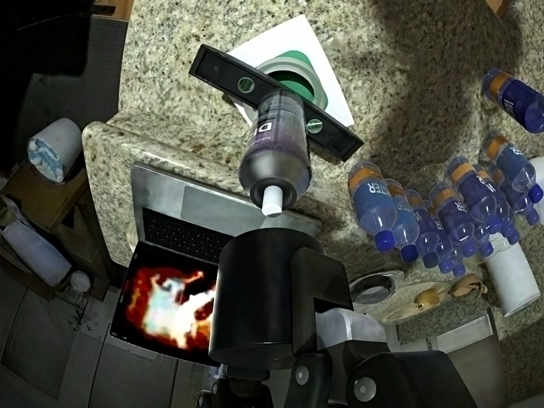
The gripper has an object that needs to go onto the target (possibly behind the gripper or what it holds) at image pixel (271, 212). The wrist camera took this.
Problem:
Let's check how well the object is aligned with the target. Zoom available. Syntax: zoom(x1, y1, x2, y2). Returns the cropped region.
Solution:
zoom(190, 190, 370, 370)
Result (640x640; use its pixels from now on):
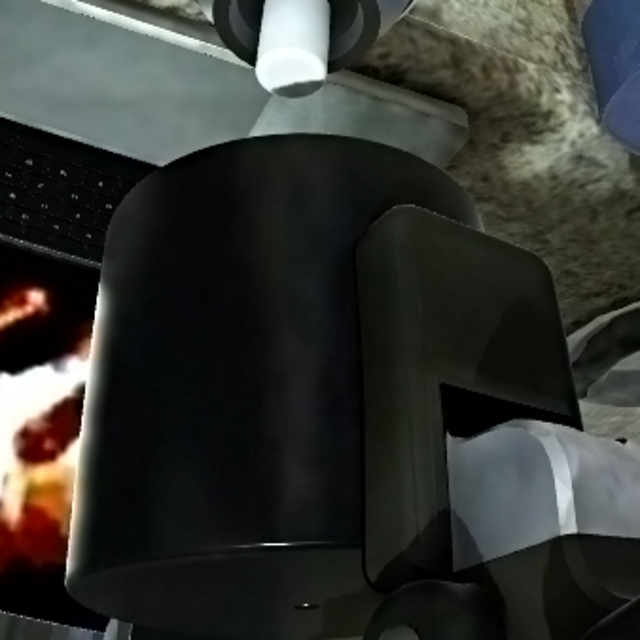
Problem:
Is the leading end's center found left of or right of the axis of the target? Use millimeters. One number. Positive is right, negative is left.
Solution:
3
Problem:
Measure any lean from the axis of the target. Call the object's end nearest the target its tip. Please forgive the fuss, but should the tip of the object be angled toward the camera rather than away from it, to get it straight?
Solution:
Yes
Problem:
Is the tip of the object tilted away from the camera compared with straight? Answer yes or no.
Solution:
yes
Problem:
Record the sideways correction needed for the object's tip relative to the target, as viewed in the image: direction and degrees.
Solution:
Right, 5°
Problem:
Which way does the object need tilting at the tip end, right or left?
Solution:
Right
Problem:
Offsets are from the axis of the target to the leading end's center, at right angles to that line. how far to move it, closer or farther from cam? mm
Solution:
farther, 3 mm
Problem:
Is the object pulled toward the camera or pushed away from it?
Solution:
pulled
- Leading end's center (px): (295, 261)
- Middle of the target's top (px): (290, 78)
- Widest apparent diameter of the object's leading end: 377 px
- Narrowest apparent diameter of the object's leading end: 219 px
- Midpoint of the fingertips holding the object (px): (317, 340)
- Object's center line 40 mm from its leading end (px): (305, 549)
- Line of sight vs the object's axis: 55°
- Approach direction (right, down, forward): [0.07, -0.71, 0.70]
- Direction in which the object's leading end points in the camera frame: [-0.03, -0.65, 0.76]
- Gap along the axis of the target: 36 mm
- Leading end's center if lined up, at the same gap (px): (272, 272)
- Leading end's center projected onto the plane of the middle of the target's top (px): (309, 66)
